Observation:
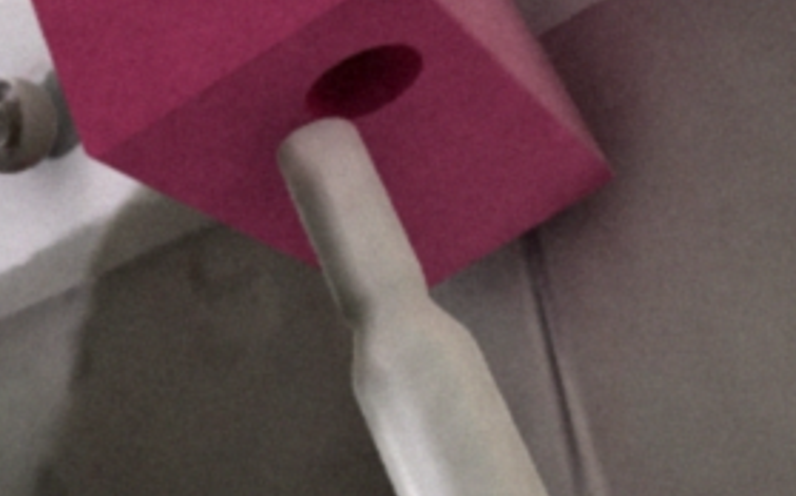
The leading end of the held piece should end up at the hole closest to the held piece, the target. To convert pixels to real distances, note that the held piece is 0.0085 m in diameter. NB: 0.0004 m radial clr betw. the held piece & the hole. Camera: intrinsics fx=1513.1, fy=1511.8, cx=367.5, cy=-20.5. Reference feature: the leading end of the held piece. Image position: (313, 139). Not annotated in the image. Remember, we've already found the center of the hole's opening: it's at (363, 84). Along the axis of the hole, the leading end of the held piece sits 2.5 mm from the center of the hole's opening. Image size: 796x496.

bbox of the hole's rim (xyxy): [304, 44, 422, 122]
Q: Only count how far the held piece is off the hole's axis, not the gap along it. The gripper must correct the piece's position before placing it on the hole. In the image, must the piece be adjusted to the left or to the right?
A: To the right
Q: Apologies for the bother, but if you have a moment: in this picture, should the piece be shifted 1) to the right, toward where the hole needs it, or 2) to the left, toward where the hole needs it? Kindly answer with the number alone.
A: 1
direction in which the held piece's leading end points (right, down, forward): [-0.38, -0.76, 0.53]
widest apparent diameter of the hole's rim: 129 px
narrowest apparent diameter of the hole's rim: 59 px
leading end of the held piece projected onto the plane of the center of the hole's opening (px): (301, 111)
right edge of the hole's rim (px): (422, 56)
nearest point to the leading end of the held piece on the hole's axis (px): (377, 111)
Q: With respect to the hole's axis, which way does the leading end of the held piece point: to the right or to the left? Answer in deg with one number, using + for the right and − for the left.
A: 0
